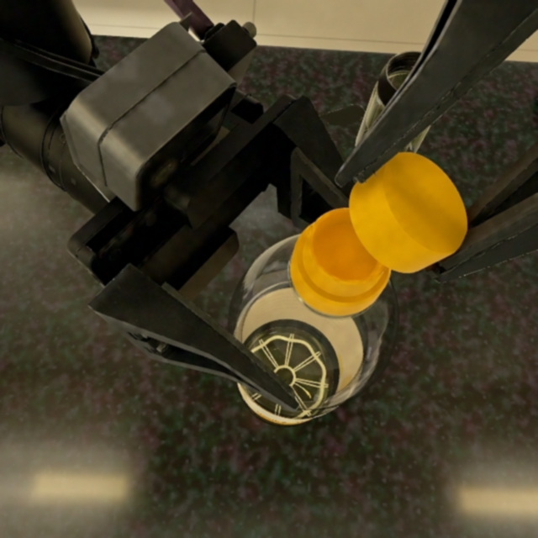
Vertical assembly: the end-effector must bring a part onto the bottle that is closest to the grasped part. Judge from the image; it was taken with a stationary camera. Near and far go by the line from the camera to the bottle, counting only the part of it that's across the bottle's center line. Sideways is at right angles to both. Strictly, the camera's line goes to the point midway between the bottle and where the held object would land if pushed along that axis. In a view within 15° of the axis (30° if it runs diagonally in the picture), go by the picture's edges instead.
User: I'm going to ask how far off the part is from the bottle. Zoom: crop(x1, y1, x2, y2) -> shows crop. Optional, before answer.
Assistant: crop(270, 150, 500, 380)
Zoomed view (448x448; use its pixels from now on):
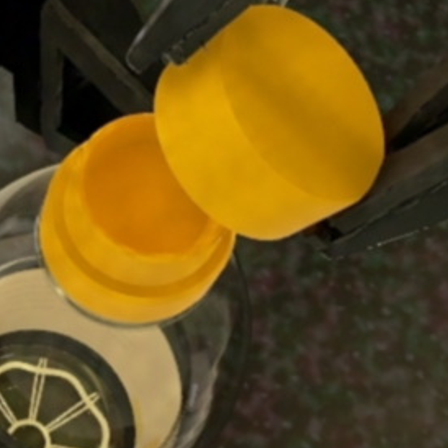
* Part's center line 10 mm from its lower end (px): (291, 108)
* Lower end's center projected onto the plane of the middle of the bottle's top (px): (214, 179)
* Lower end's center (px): (238, 141)
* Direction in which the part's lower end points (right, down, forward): [-0.46, 0.35, 0.82]

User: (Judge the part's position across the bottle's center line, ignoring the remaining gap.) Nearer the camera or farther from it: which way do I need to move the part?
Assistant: Nearer the camera.

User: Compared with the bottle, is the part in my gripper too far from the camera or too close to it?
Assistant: It's too far from the camera.
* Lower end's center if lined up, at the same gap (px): (173, 146)

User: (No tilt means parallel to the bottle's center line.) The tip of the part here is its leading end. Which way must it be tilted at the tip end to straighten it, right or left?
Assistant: right
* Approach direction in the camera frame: [-0.03, 0.37, 0.93]
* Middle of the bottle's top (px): (155, 184)

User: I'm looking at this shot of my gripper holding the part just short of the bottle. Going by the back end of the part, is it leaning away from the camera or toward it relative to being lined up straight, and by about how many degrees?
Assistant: Away from the camera, 15°
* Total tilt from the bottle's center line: 26°
